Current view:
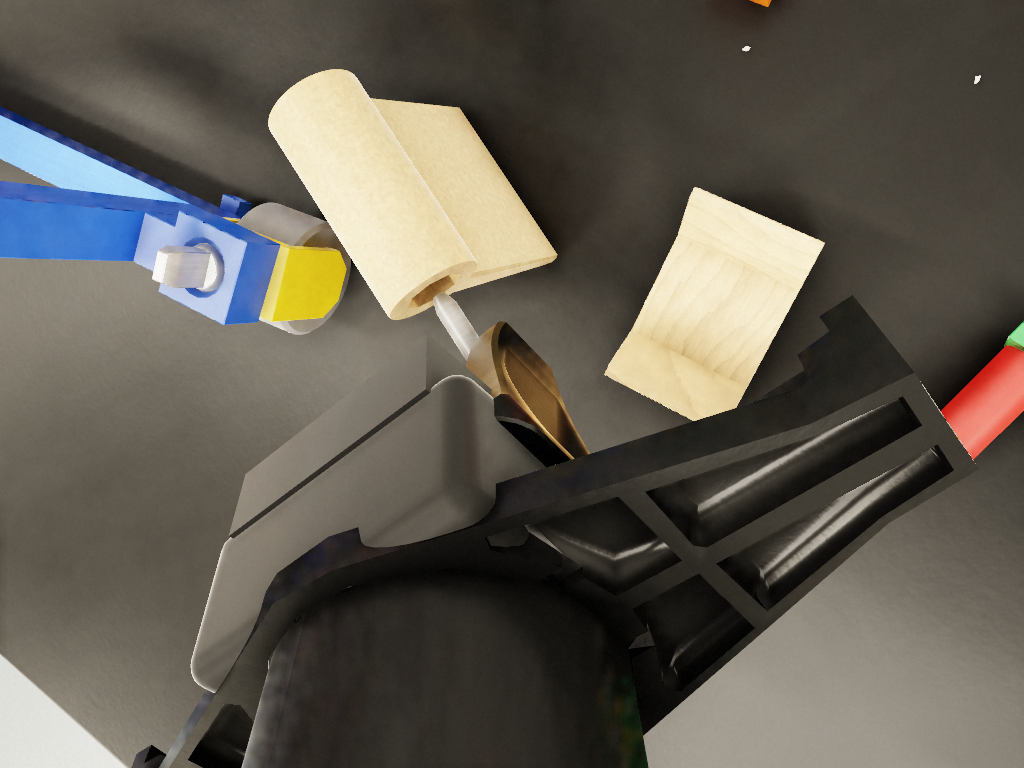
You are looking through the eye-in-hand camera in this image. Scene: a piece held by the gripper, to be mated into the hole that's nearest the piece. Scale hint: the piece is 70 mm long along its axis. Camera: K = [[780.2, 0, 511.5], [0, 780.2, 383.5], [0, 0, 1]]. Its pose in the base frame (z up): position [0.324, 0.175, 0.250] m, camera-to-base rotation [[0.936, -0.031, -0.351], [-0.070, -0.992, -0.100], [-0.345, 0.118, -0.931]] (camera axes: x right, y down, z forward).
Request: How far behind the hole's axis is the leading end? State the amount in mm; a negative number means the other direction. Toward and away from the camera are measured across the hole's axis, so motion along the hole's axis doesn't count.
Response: -2.9
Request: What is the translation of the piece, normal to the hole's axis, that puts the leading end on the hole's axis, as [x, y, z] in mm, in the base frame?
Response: [-1.2, -0.7, -2.5]
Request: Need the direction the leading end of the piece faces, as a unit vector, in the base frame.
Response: [-0.51, 0.86, -0.01]
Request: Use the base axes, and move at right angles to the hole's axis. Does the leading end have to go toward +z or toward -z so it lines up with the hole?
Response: -z
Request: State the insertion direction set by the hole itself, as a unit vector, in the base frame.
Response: [-0.51, 0.86, 0.00]
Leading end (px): [438, 295]
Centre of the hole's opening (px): [433, 291]
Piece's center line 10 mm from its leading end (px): [458, 327]
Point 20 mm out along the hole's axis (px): [474, 354]
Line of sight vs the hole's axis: 76°
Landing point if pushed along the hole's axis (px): [433, 288]
